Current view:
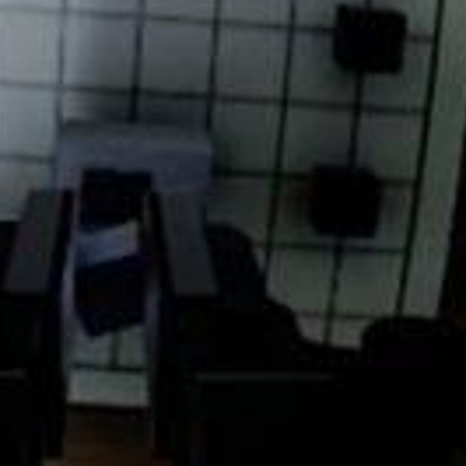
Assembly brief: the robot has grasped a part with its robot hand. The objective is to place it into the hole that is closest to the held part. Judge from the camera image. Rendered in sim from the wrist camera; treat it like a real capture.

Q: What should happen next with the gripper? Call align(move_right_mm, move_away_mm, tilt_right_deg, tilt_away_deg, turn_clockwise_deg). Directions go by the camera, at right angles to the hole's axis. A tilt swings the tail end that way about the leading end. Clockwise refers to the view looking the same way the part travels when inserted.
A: align(0.1, -0.3, -1, -5, 23)
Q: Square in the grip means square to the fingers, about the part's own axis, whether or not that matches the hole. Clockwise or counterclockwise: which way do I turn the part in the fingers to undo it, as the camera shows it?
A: clockwise
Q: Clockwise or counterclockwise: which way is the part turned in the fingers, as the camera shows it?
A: counterclockwise
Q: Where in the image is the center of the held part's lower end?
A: [112, 263]
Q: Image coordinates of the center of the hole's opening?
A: [115, 203]
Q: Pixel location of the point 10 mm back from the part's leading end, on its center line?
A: [112, 294]
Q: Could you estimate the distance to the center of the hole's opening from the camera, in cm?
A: 19.4 cm
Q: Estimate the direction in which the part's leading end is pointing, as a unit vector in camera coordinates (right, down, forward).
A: [0.01, -0.28, 0.96]
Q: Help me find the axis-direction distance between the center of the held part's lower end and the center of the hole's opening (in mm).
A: 29.1 mm
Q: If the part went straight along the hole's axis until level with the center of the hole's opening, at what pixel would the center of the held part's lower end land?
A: [114, 205]
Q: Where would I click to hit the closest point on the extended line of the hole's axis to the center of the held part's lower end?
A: [113, 262]
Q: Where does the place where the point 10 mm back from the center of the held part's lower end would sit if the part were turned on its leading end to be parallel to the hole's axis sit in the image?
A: [111, 288]
